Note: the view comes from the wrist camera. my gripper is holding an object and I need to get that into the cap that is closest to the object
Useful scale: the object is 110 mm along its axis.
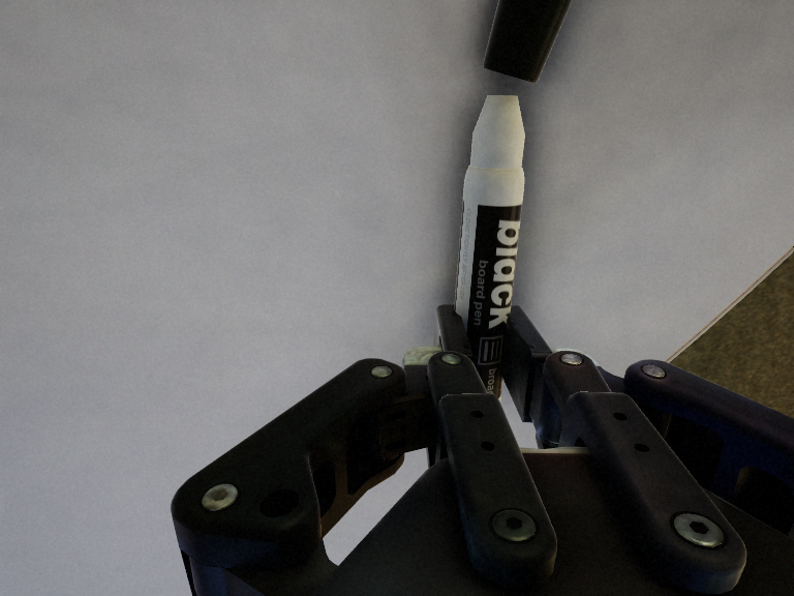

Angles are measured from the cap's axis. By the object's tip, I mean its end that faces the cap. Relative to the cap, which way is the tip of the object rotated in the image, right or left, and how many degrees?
Left, 14 degrees

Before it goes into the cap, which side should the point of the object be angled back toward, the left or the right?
It should be angled back toward the right.

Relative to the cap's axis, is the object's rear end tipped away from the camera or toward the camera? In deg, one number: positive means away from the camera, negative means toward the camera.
-3

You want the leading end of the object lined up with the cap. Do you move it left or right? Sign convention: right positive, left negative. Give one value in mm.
0.0

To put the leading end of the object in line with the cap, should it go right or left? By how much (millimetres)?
0.0 mm
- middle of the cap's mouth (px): (509, 74)
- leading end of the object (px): (502, 95)
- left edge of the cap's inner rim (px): (483, 66)
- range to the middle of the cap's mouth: 14.7 cm
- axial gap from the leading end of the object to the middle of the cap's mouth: 5.5 mm
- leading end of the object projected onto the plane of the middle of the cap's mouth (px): (509, 74)
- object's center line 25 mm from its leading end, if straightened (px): (472, 184)
